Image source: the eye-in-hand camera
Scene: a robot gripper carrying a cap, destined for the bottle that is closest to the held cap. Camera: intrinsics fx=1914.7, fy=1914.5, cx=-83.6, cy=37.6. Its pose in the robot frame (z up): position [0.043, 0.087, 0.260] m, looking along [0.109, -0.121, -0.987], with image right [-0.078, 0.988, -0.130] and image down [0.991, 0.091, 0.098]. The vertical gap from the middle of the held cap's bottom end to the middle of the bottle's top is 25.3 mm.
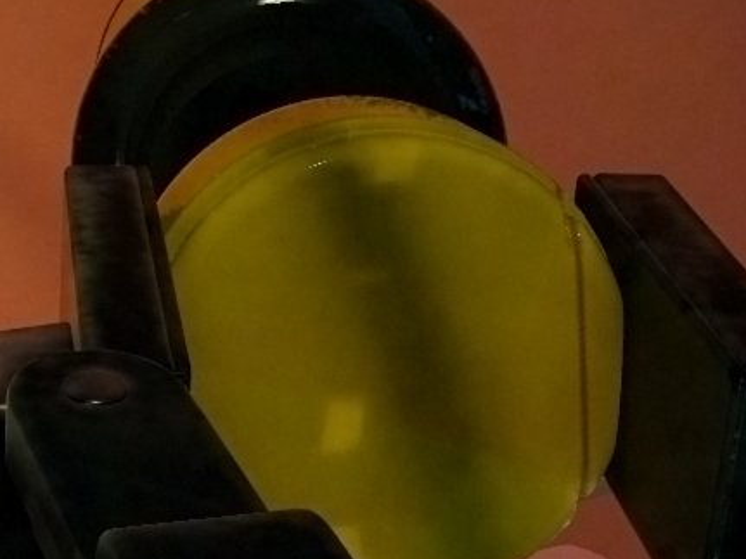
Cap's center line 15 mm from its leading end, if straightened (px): (364, 362)
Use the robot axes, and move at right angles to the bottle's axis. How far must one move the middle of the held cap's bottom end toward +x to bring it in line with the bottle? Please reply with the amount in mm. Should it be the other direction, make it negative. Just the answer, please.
-4.2
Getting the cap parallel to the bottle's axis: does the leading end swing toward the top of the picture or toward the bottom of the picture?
Down
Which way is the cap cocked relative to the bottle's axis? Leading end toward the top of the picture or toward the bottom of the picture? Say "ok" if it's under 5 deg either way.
ok
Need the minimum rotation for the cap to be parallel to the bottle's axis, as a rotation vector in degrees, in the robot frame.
[7, -2, 0]
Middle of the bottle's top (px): (303, 213)
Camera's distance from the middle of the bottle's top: 19.8 cm
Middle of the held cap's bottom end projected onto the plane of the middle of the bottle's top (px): (324, 256)
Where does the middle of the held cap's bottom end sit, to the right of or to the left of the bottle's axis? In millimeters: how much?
Right, 2.1 mm
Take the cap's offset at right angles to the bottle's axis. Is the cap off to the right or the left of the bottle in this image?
The right
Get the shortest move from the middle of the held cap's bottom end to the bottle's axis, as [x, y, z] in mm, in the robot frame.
[-4.2, -2.5, 0.0]
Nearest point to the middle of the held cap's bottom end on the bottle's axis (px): (323, 267)
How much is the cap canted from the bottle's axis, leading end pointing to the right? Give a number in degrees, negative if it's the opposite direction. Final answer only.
-6
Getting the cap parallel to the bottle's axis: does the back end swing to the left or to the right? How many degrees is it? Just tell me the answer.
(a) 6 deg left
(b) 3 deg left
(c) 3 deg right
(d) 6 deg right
a
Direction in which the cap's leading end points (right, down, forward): [0.02, -0.14, 0.99]
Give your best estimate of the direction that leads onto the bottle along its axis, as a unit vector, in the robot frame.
[0.00, 0.00, -1.00]
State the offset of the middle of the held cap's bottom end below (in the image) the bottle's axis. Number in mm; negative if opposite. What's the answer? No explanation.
4.4
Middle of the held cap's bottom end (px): (347, 317)
